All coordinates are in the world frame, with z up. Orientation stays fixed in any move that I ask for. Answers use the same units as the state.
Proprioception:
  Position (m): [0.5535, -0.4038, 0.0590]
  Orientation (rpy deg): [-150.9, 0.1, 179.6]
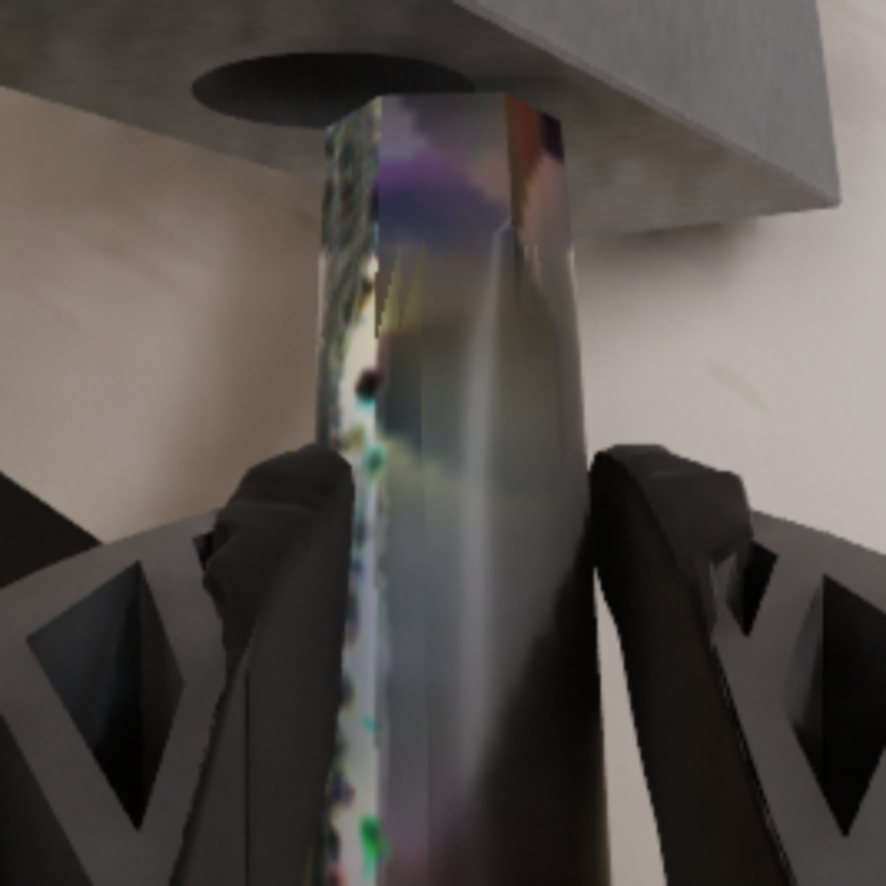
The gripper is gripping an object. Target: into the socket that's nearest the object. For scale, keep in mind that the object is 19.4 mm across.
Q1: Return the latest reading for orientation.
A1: [-150.9, 0.1, 179.6]
